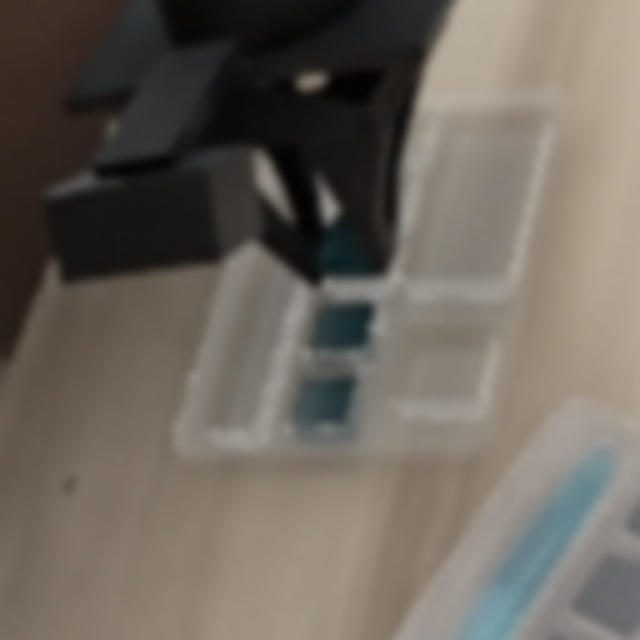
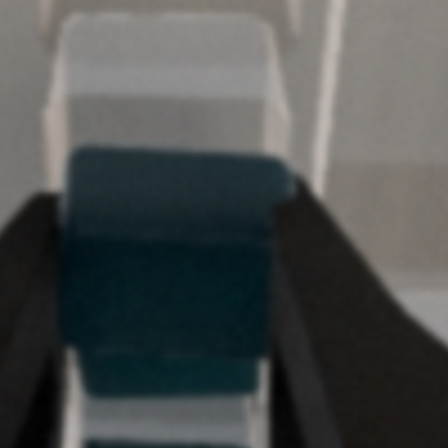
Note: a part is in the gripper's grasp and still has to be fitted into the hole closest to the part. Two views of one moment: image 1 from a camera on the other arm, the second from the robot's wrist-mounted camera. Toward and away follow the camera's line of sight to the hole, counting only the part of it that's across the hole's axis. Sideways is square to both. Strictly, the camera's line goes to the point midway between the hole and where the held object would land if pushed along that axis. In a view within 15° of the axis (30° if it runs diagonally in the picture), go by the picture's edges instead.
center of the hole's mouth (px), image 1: (360, 253)
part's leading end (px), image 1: (359, 255)
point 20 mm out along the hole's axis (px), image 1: (343, 214)
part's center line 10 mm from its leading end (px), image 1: (350, 237)
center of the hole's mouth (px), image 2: (165, 184)
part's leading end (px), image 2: (171, 208)
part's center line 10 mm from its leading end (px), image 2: (172, 302)
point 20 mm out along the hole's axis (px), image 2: (167, 375)
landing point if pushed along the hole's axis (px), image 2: (171, 198)
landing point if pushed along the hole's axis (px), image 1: (360, 257)
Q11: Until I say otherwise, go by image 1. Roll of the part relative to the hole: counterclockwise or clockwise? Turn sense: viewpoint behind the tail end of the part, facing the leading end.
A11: clockwise
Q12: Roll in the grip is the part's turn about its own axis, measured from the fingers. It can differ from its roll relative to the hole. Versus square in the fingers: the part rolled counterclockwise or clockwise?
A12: clockwise
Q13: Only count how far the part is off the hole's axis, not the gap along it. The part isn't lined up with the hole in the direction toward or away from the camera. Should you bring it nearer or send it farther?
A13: Farther
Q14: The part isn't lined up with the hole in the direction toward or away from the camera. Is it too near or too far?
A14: Too near
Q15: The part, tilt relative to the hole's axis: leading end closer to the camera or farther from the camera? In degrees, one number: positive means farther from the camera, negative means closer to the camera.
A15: 2.0
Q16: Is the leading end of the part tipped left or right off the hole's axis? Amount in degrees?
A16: right, 1.0 degrees
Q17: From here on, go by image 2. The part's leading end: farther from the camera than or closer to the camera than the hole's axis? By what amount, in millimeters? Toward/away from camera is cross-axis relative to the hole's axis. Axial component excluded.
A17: farther, 2.0 mm
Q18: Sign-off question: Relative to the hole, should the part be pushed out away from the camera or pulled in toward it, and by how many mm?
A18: In toward the camera, 2.0 mm
